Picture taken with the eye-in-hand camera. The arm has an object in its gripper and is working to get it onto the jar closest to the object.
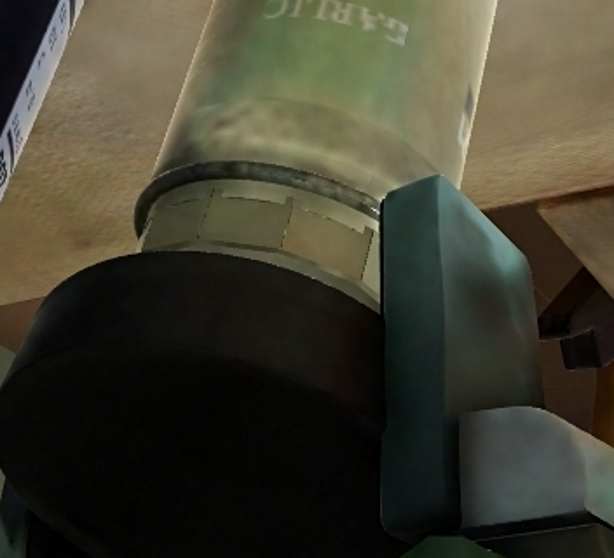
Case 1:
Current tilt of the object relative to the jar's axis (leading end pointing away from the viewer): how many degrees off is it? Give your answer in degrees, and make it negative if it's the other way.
16
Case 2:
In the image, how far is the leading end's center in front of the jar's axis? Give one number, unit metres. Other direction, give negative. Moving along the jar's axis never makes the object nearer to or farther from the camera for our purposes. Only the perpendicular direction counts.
0.0288
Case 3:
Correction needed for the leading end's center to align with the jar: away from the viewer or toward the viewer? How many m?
Away, 0.0288 m
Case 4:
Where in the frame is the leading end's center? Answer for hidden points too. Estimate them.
[237, 409]
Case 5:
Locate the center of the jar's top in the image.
[268, 318]
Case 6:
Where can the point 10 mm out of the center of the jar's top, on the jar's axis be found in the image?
[251, 379]
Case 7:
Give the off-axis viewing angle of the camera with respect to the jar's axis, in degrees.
66°
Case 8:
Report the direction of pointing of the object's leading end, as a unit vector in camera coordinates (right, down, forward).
[0.23, -0.71, 0.67]
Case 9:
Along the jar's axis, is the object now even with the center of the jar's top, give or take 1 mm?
No
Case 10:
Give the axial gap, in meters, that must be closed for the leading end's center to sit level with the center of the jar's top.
0.0247 m
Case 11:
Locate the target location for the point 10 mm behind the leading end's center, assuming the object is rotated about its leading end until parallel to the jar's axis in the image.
[213, 493]
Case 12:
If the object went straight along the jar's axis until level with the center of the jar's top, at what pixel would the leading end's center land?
[290, 225]
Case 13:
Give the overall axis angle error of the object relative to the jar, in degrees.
16°
